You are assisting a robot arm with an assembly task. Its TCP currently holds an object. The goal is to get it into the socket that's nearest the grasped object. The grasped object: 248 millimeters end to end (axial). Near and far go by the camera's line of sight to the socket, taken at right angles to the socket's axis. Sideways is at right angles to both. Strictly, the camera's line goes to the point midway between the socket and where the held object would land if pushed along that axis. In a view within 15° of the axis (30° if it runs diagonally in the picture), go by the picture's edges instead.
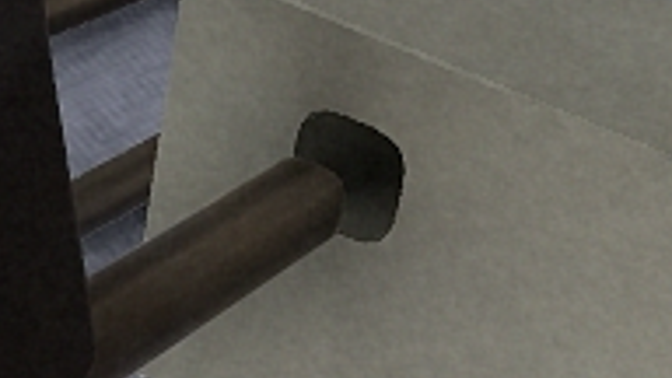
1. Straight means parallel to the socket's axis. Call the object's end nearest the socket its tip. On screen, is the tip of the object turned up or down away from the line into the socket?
up
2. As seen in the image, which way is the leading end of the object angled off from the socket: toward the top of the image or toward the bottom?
top
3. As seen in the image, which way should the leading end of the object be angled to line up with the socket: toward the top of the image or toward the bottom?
bottom
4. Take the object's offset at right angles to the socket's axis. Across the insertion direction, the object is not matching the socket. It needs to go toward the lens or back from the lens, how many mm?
Toward the lens, 3 mm.
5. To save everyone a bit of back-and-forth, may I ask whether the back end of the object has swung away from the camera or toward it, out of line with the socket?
Away
